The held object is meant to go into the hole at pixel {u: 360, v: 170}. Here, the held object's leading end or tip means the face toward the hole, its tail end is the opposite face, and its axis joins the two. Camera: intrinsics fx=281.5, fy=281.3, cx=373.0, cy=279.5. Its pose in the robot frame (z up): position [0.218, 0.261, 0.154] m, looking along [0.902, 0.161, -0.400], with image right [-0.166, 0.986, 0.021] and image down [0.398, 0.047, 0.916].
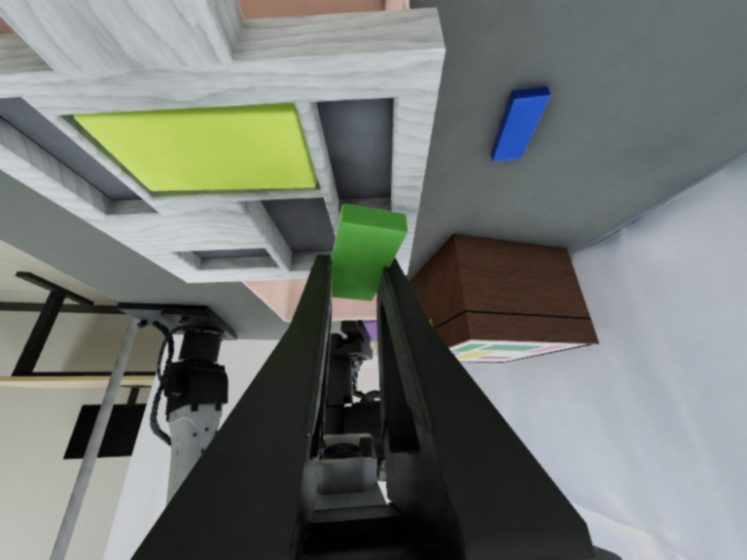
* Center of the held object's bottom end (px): (360, 252)
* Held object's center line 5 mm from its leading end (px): (360, 264)
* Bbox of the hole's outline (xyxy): [308, 98, 397, 215]
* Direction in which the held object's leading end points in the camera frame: [-0.02, -0.85, 0.53]
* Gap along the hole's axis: 20 mm
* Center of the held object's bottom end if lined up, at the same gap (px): (360, 223)
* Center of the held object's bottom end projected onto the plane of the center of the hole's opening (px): (360, 205)
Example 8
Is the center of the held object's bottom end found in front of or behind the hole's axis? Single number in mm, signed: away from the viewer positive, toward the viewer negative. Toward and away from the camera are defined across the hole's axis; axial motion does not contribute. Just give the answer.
17
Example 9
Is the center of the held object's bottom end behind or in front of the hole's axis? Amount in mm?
Behind, 17 mm
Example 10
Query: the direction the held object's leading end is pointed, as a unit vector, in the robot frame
[0.14, 0.02, -0.99]
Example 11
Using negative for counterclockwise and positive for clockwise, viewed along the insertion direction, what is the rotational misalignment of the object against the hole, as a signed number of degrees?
+16°
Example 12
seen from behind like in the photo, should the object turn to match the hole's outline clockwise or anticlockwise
anticlockwise
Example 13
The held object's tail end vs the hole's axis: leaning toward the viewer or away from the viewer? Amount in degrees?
Toward, 8°
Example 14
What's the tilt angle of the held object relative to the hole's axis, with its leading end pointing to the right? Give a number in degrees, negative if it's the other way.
0
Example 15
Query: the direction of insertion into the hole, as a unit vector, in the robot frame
[0.00, 0.00, -1.00]
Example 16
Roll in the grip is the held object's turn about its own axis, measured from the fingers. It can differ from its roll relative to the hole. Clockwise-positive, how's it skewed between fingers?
+7°
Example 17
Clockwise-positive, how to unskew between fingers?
-7°
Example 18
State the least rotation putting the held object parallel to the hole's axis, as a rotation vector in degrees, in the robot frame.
[-1, 8, 0]
